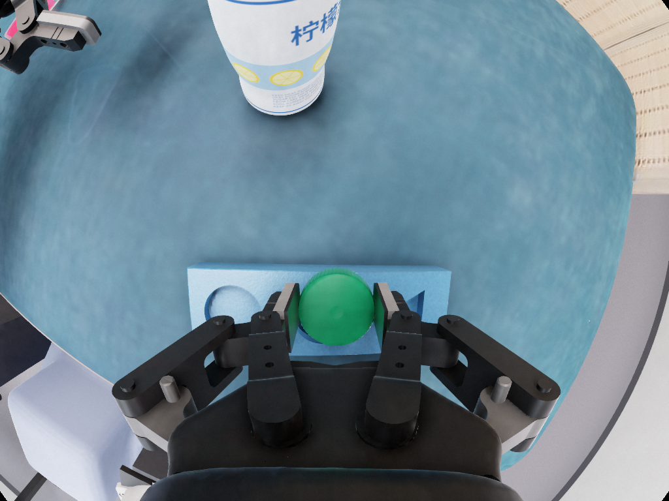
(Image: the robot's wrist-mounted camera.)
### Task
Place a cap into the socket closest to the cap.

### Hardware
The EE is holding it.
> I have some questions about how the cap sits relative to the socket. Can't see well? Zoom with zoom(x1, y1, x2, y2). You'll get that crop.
zoom(250, 190, 420, 360)
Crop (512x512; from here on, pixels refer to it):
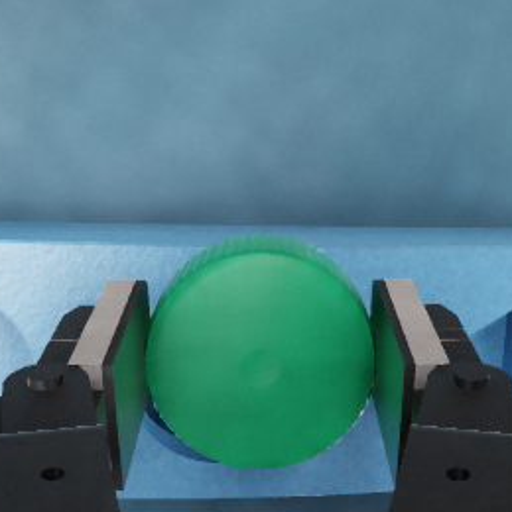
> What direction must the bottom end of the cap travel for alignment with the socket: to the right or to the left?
Left
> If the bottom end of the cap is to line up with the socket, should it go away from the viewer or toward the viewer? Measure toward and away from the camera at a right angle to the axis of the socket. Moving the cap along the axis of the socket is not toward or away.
Away
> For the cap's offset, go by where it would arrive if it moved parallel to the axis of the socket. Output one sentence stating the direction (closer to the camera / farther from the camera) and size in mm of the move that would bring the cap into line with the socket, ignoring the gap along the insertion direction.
Move it 17 mm farther from the camera.
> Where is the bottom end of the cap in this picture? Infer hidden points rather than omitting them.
(260, 340)
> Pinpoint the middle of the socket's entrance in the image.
(220, 380)
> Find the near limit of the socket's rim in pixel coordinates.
(191, 297)
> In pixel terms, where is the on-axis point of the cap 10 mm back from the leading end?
(260, 355)
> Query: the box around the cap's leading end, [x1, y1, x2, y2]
[152, 233, 369, 440]
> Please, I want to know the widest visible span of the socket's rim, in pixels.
182 px
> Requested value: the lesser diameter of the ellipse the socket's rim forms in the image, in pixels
168 px
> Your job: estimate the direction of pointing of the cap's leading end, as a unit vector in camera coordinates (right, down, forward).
[0.01, -0.09, 1.00]
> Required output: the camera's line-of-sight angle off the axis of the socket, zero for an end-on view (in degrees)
19.8°
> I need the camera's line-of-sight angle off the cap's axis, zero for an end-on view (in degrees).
15.9°
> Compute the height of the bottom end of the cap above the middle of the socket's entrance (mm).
32 mm
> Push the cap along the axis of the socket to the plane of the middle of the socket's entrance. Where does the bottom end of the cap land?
(242, 300)
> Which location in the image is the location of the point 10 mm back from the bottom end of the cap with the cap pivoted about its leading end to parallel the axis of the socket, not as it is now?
(267, 355)
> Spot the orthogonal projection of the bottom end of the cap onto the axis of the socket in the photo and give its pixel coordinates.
(234, 433)
